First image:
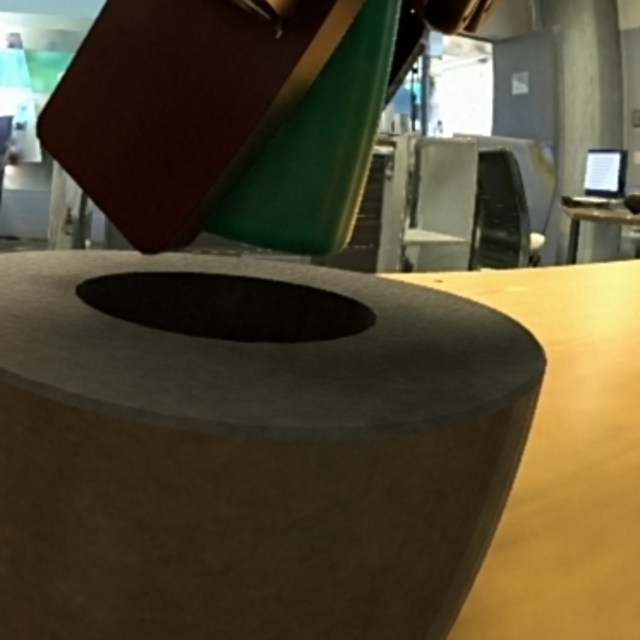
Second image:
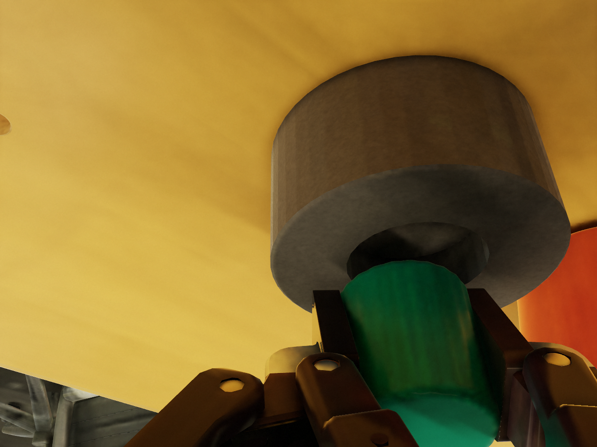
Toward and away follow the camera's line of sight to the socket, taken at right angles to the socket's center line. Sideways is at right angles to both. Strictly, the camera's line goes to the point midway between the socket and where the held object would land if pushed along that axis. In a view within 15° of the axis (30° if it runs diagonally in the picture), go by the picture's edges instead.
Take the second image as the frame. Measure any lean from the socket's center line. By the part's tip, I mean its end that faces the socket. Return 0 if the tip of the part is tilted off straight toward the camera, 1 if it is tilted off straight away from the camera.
1
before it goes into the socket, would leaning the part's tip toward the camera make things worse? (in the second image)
no
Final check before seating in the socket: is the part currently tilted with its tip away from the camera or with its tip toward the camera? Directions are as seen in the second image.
It is tilted with its tip 12.8° away from the camera.
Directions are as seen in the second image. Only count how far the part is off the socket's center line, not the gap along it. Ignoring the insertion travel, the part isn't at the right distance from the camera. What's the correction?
Bring it closer to the camera.
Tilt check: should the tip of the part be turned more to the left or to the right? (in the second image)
right
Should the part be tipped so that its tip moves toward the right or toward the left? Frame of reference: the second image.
Its tip should move toward the right.
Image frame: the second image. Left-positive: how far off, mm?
5.6 mm
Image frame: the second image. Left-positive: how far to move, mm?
-5.6 mm
